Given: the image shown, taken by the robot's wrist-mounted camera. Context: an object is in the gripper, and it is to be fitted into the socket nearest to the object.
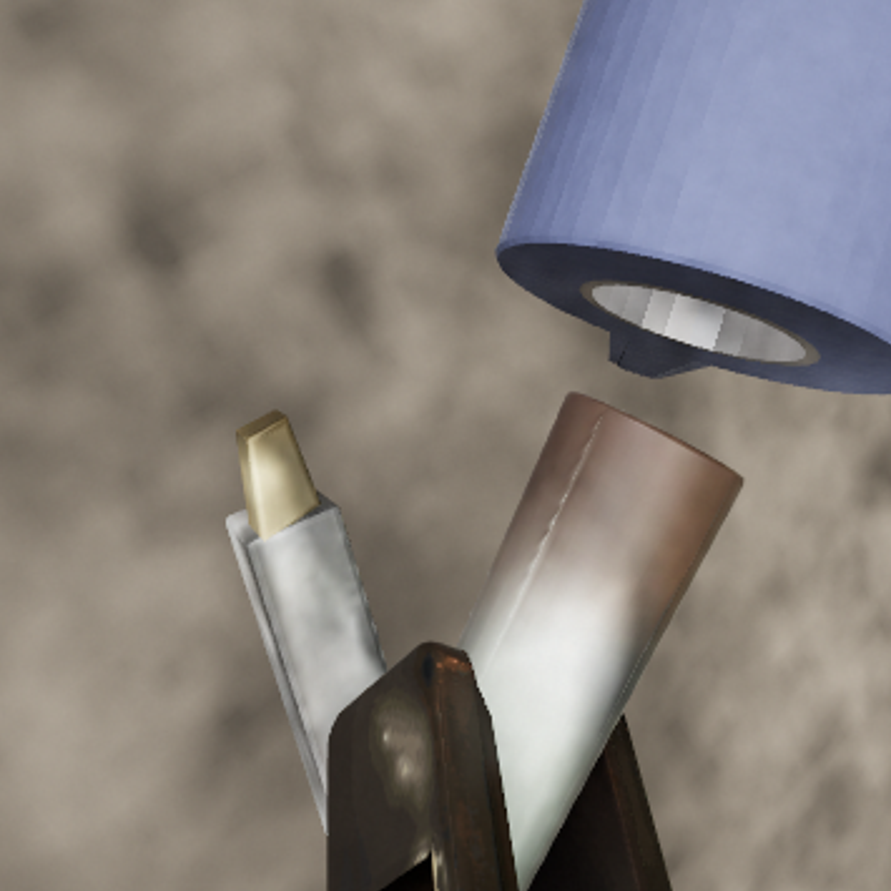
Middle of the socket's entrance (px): (694, 324)
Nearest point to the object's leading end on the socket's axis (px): (660, 434)
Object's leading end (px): (654, 433)
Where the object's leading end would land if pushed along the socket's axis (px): (688, 325)
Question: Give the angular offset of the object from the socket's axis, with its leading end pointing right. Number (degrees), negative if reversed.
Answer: +8.6
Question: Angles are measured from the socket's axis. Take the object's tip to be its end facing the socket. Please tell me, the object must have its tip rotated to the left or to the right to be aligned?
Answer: To the left.
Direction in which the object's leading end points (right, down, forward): [0.46, -0.88, 0.11]
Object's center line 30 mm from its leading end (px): (539, 669)
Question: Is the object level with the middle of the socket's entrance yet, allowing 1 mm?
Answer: No
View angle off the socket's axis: 78.2°
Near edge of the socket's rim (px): (702, 300)
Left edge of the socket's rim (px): (590, 293)
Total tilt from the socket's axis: 8.6°
